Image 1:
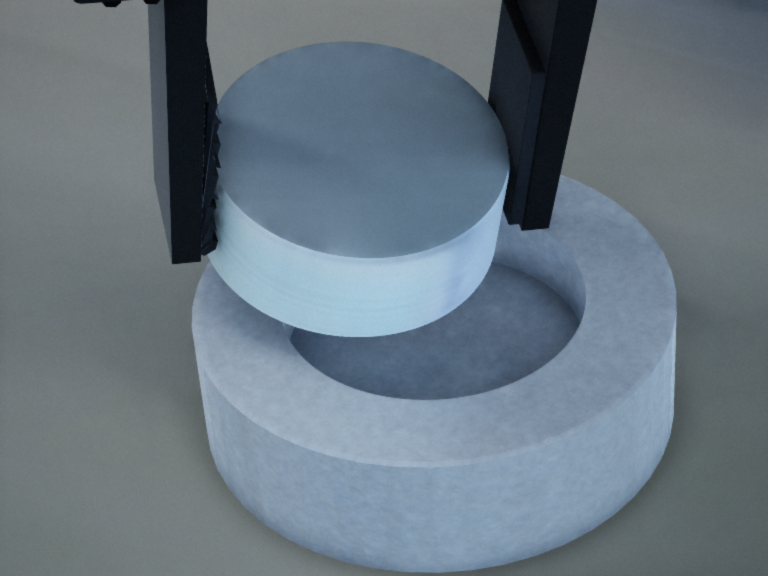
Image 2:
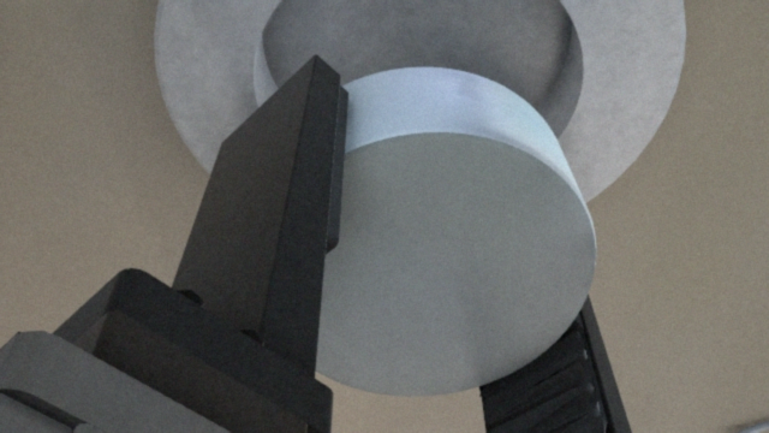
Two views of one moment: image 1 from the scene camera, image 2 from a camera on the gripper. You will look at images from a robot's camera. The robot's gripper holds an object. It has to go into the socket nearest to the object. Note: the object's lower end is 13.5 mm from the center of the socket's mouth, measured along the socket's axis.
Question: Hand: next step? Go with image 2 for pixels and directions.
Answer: Tilt the object's back end 4° left and 12° away from the camera, pivoting on its leading end. Shift the object 1.0 mm right and 22.2 mm towards the camera. Then slide it straight in.
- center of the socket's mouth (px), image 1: (432, 297)
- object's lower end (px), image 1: (348, 223)
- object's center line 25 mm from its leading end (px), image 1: (357, 148)
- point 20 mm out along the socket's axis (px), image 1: (428, 229)
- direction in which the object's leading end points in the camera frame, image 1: [-0.09, 0.65, 0.75]
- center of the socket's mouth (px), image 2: (417, 91)
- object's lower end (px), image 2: (415, 207)
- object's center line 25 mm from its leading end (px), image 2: (426, 277)
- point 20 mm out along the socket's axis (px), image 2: (419, 155)
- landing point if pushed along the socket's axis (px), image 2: (414, 165)
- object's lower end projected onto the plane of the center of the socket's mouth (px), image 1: (352, 268)
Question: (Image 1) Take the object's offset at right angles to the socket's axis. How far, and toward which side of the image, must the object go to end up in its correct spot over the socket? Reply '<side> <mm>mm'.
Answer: right 18.3mm
